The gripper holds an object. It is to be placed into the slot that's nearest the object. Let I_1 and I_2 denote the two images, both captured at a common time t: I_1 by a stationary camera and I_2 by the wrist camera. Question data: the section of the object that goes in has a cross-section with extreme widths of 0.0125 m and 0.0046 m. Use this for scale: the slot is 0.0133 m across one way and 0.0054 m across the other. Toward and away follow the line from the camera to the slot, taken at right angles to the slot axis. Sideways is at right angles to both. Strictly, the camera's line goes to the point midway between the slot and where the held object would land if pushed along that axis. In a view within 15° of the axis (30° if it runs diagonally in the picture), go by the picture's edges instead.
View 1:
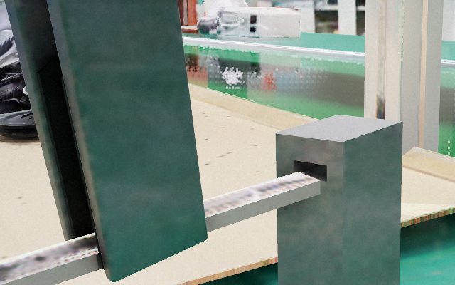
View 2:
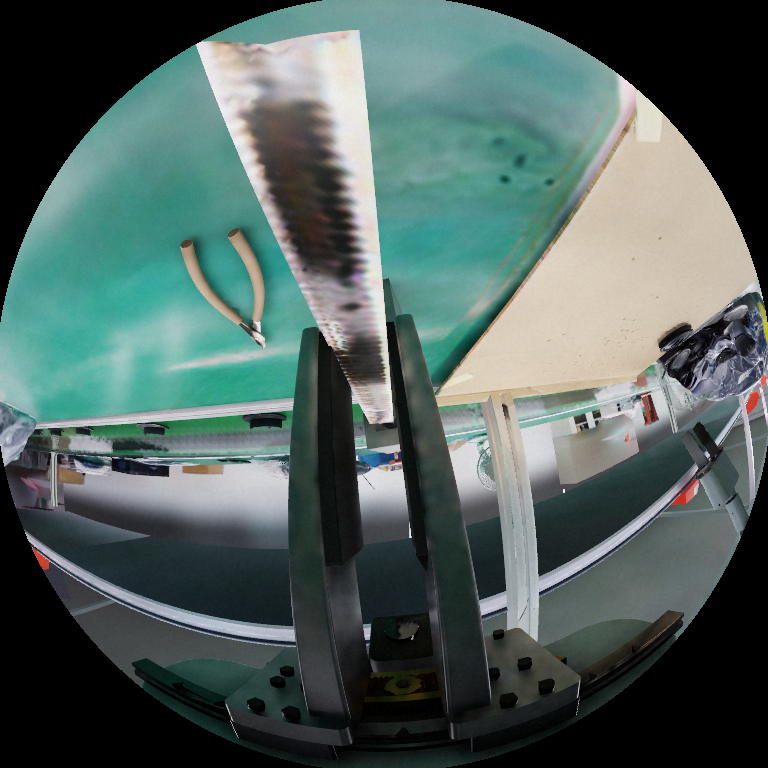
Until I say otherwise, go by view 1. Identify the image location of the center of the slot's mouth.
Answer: (309, 170)

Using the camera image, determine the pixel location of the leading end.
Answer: (310, 182)

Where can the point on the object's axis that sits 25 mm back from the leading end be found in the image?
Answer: (251, 200)

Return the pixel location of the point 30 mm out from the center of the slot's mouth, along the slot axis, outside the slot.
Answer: (253, 191)

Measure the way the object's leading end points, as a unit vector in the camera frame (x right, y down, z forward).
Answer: [0.80, -0.20, 0.57]

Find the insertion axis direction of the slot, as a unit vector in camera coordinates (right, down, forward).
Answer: [0.65, -0.18, 0.74]

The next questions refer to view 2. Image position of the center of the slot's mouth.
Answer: (387, 424)

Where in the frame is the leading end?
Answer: (381, 418)

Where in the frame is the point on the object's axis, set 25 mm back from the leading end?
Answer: (377, 404)

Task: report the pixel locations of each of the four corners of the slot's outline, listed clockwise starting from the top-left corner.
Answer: (374, 421), (399, 416), (400, 427), (376, 431)

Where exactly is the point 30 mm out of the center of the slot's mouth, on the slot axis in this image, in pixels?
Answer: (369, 414)

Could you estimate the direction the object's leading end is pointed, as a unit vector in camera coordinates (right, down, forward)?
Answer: [0.05, 0.36, 0.93]

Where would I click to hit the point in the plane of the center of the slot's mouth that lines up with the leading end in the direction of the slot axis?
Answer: (382, 419)

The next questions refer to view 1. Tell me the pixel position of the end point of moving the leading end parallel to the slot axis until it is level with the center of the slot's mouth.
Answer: (315, 180)

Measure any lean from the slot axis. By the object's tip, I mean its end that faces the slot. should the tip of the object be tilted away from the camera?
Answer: yes

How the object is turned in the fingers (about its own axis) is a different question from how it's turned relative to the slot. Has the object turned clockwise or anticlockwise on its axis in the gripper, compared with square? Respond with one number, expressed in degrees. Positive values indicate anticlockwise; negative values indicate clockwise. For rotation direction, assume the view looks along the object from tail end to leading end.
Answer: 0

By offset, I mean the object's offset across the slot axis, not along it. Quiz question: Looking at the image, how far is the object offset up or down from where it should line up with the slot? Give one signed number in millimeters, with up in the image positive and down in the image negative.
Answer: -3.6 mm

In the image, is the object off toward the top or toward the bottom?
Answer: Bottom
